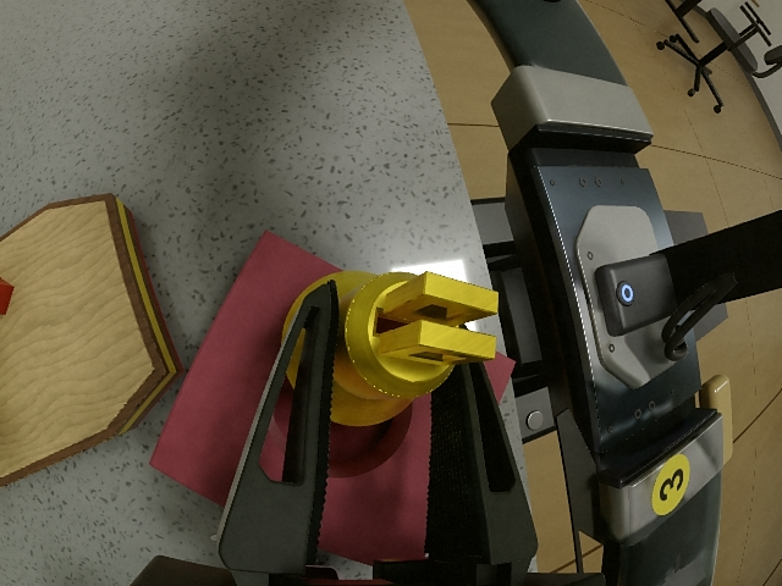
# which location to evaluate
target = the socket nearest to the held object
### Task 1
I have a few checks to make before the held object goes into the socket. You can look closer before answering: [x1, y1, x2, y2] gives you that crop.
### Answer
[120, 206, 500, 586]
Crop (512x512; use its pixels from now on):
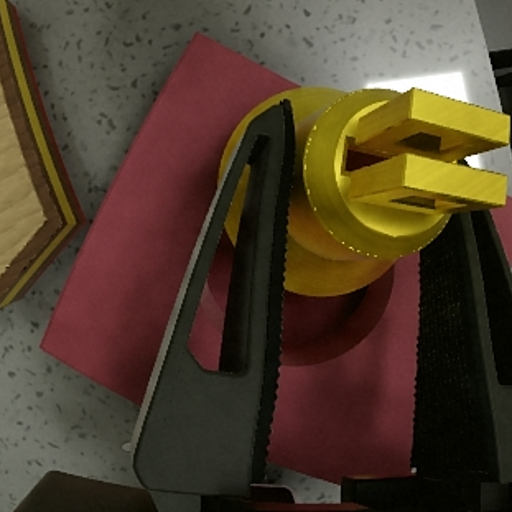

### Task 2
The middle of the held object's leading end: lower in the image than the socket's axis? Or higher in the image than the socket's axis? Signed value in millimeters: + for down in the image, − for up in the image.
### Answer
-21.6

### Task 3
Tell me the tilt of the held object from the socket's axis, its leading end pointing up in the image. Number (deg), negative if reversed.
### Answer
-4

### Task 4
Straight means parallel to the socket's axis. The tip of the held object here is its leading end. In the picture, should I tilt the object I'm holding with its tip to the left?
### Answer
No

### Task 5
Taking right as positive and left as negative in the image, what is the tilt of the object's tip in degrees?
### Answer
-11°
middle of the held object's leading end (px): (324,189)
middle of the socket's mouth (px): (296,270)
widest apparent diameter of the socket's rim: 200 px
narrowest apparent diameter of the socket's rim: 196 px
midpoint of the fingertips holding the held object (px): (364,149)
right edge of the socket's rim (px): (394,268)
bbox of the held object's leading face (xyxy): [217, 86, 417, 295]
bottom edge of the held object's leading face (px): (326,296)
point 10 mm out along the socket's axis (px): (299,275)
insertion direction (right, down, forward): [-0.22, 0.17, 0.96]
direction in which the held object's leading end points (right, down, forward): [-0.40, 0.23, 0.89]

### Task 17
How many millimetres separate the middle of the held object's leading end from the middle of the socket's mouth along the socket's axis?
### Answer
Hard to tell from nearly end-on: roughly 7 to 22 mm. A side view would help.
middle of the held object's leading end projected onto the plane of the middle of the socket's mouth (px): (319,190)
